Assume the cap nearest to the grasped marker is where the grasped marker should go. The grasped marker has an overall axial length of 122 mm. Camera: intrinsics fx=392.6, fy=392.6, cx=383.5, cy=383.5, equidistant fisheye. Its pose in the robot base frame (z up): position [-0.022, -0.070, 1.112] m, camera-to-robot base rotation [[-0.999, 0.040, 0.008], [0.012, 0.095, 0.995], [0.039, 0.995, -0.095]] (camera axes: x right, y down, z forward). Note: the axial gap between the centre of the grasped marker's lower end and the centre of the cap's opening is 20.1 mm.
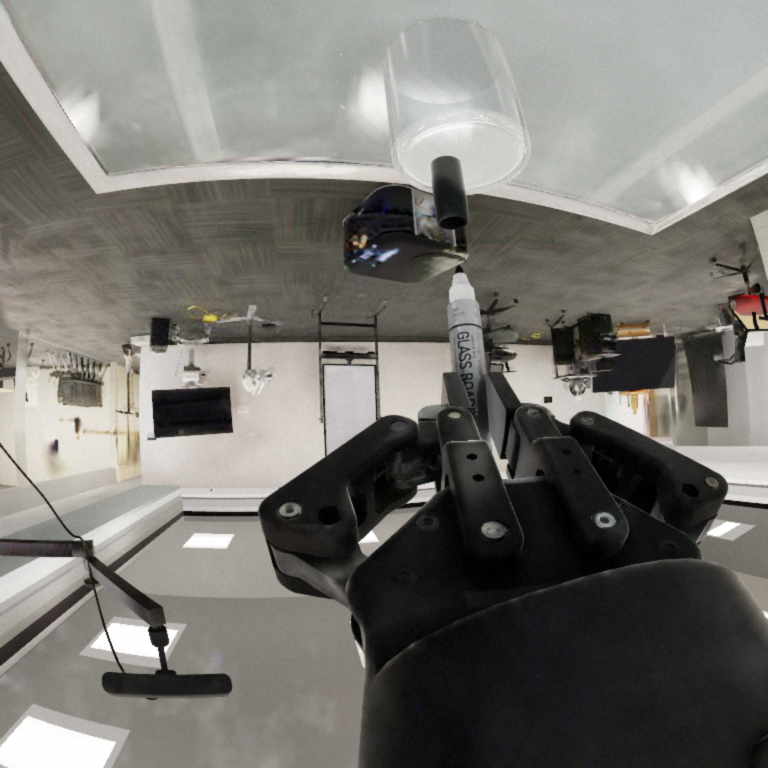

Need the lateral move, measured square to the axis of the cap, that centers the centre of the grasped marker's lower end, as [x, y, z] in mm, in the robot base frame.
[2.4, -9.5, 0.0]
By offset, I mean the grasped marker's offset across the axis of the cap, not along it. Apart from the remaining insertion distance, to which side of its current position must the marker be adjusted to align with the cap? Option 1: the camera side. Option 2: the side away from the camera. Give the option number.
1
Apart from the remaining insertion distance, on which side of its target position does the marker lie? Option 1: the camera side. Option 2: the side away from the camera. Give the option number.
2
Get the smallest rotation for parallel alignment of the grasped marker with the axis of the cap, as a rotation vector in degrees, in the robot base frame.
[-12, -2, 0]
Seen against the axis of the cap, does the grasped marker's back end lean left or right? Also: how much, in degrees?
right, 1 deg
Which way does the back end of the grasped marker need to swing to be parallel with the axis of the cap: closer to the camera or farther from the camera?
farther
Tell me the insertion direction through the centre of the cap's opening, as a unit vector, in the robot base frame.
[0.00, 0.00, -1.00]
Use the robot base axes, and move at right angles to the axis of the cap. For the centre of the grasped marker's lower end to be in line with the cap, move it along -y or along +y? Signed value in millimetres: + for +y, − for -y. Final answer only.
-10
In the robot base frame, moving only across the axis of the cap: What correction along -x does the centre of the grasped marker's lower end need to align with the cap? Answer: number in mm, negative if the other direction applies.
-2
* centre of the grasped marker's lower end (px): (458, 265)
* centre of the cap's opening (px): (453, 222)
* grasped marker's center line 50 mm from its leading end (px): (467, 356)
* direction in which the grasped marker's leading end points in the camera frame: [-0.01, -0.95, 0.31]
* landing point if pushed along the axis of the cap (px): (454, 231)
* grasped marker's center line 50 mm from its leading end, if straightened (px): (466, 362)
